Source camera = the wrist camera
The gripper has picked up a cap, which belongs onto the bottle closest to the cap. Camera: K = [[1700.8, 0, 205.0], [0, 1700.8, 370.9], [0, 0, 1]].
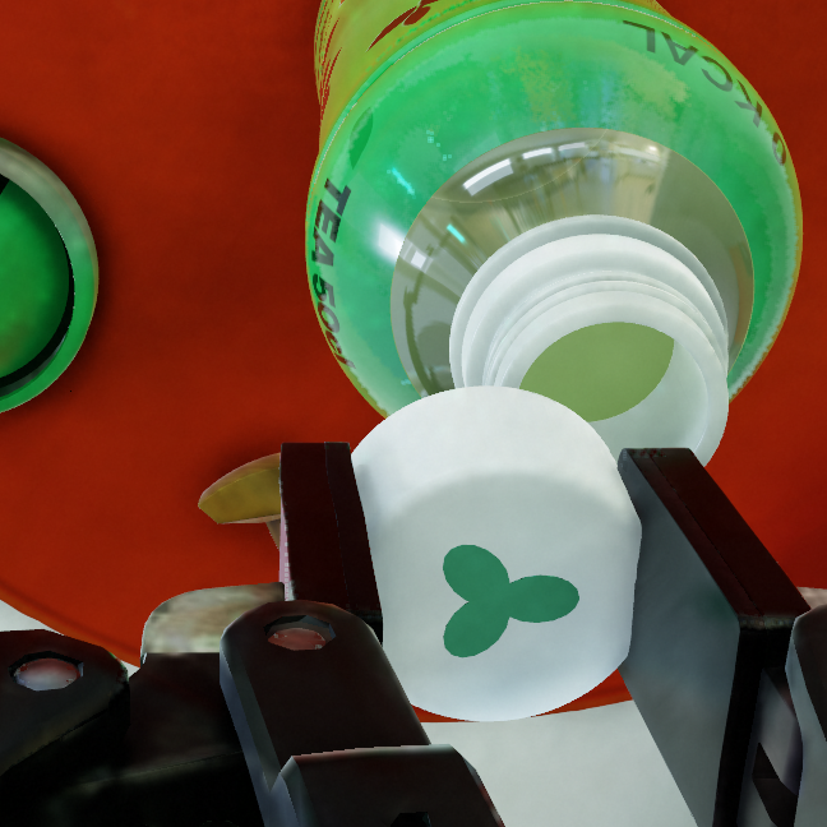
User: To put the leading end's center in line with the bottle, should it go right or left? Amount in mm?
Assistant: 17 mm right
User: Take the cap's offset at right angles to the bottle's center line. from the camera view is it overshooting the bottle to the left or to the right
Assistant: to the left
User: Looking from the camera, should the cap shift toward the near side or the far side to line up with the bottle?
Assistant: Near side
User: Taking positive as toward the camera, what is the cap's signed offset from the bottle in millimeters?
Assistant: -1 mm
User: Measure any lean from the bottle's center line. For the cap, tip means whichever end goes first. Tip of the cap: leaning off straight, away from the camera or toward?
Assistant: Toward
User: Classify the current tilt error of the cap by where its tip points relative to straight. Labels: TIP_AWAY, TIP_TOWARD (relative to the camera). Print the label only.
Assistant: TIP_TOWARD
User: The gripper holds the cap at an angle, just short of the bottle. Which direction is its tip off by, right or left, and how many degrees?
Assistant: Left, 3 degrees
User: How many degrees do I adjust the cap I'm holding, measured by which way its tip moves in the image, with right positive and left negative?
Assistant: 3°
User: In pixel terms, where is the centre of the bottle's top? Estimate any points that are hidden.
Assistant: (611, 412)
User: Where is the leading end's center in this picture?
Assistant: (475, 512)
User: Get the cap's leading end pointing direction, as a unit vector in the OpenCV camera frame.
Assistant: [0.00, -0.44, 0.90]
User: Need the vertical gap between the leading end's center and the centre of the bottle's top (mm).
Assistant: 13
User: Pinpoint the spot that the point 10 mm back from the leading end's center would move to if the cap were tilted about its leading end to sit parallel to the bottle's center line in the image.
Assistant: (483, 559)
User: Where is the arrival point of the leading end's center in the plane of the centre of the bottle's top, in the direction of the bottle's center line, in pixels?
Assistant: (465, 456)
